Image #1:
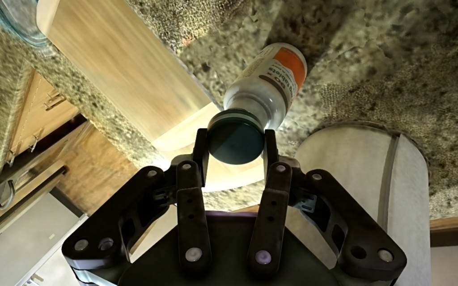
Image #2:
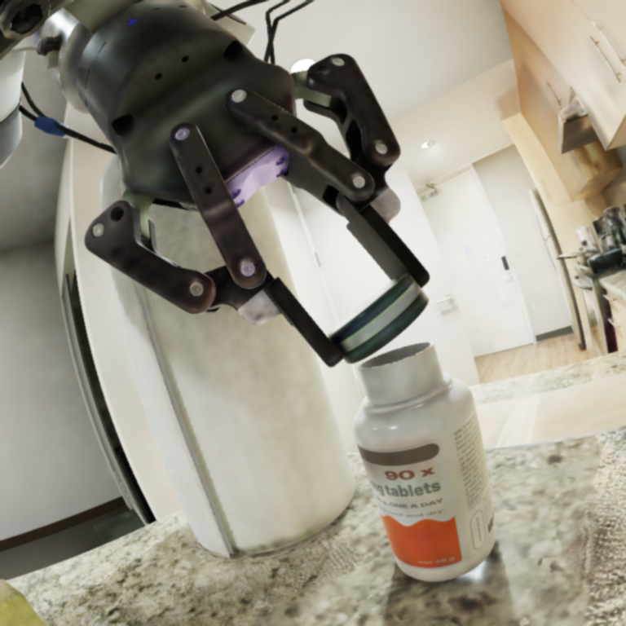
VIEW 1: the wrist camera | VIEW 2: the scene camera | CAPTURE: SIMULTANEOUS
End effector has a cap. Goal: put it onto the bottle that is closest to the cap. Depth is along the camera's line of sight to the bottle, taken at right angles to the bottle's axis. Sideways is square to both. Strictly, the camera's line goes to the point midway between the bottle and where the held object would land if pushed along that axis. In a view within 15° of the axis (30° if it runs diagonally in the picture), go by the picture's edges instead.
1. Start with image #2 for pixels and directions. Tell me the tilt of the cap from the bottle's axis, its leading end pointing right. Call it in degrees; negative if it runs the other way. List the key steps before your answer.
Leading end at [388, 330]
10 mm back along its center line: [372, 310]
If it were straight, that would be at [379, 306]
The difference has a component of 8.8 px left
At about 2.59 px/mm, that's 8.8 / 2.59 = 3.4 mm
Its tail end leans asin(3.4 / 10) = 20° that way, so its leading end points right
=> +20

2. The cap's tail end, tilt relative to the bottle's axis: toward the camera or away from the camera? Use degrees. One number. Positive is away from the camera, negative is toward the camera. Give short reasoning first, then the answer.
If it were straight, the cap would be seen about 85° from end-on
It's seen about 80° from end-on
Its tail end leans 85 - 80 = 5° toward the camera, so its leading end points away from the camera
=> -5
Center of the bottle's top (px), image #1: [240, 126]
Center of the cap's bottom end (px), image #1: [235, 132]
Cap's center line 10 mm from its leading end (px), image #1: [234, 141]
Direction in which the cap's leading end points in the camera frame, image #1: [0.07, -0.65, 0.75]
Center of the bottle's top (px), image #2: [395, 354]
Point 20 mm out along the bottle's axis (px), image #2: [379, 306]
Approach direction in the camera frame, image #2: [0.31, 0.95, -0.05]
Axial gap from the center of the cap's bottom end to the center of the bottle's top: 10.1 mm
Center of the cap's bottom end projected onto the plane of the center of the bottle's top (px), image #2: [395, 355]
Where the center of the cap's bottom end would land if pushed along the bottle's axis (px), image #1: [241, 124]

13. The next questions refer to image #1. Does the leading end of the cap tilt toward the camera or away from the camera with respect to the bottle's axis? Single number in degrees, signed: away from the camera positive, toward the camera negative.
+10

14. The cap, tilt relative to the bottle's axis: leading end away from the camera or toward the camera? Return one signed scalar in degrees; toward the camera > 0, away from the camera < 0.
-10
